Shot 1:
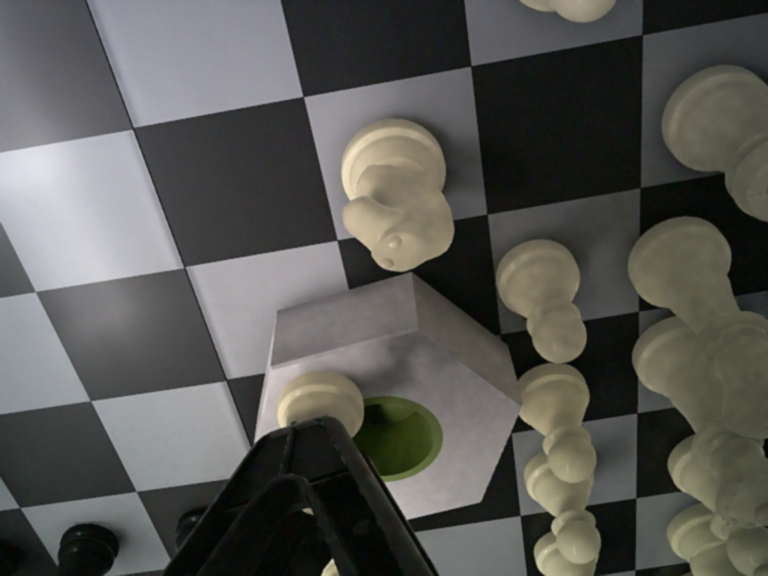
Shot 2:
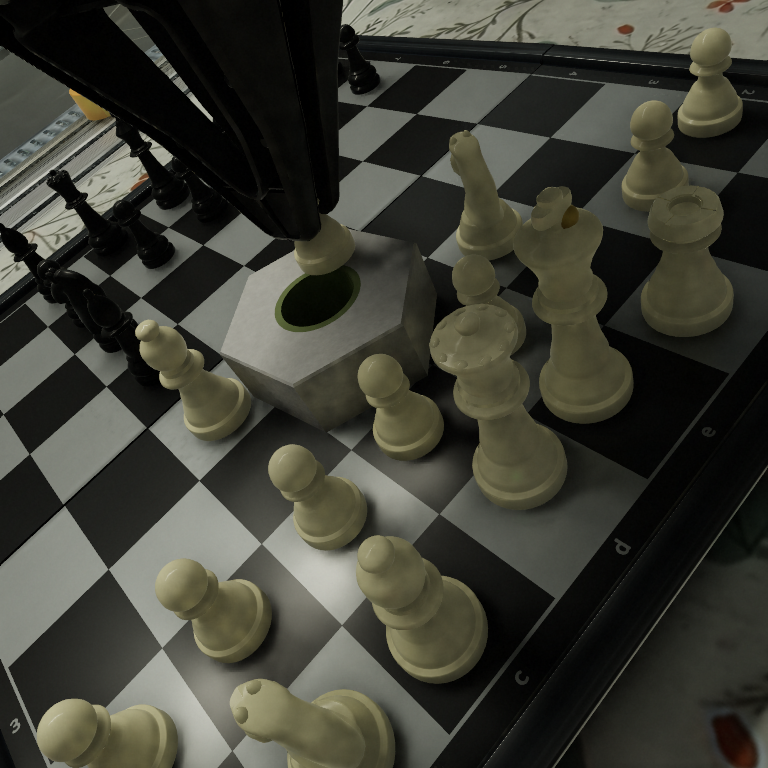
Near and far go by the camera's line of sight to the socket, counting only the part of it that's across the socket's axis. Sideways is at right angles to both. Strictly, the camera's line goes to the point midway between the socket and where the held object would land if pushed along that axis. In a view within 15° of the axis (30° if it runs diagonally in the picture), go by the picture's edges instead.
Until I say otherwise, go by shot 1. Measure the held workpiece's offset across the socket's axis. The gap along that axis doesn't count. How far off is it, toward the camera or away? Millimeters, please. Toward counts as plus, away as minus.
+9.8 mm
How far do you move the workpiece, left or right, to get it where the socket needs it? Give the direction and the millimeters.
11.3 mm right
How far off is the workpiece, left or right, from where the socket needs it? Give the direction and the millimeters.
11.3 mm left
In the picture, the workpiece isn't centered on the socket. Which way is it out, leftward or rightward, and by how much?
Leftward, 11.3 mm
